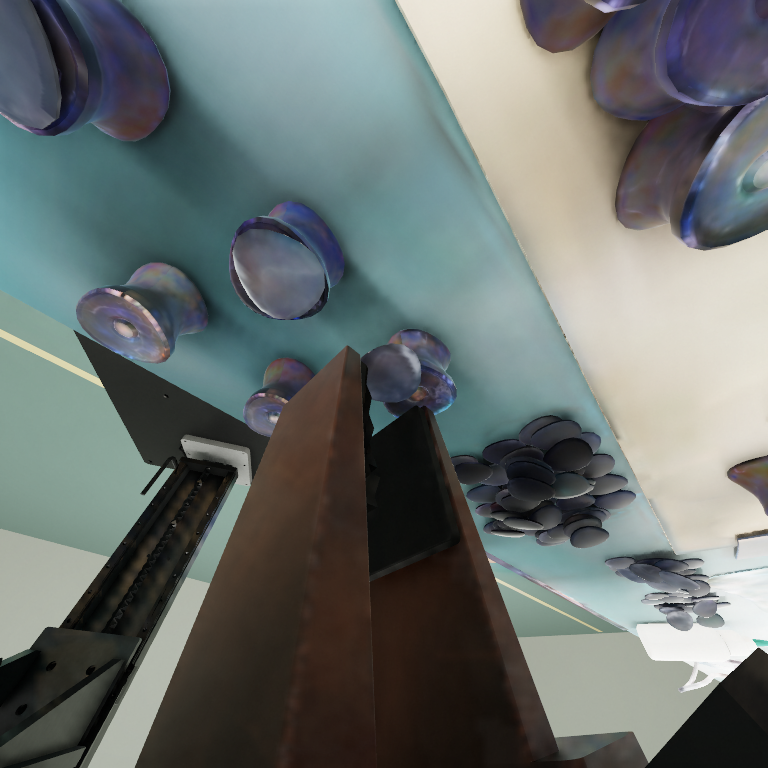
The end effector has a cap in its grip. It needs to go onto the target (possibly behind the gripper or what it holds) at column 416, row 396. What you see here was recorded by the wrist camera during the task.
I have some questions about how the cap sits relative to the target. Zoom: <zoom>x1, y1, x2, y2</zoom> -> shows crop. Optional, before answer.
<zoom>300, 250, 530, 480</zoom>
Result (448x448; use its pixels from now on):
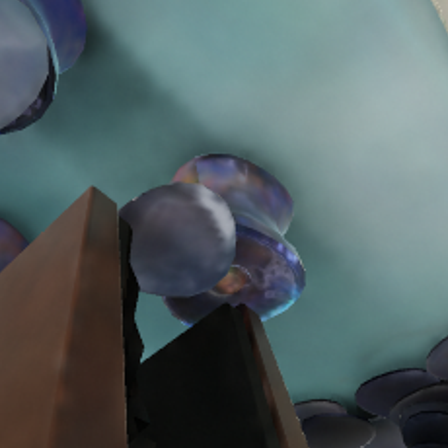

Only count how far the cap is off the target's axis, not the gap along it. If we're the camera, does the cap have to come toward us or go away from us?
away from us

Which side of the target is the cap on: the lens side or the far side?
the lens side

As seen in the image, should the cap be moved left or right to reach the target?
Right

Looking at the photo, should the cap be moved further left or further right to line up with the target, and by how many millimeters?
Further right, 8.7 mm

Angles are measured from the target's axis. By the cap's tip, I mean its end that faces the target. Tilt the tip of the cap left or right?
Right
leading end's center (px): (169, 242)
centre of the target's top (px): (226, 284)
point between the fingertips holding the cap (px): (119, 314)
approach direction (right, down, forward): [0.07, -0.65, 0.76]
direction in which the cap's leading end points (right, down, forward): [-0.08, -0.64, 0.77]
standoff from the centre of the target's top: 2.5 mm
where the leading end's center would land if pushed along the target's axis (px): (170, 231)
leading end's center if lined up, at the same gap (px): (227, 295)
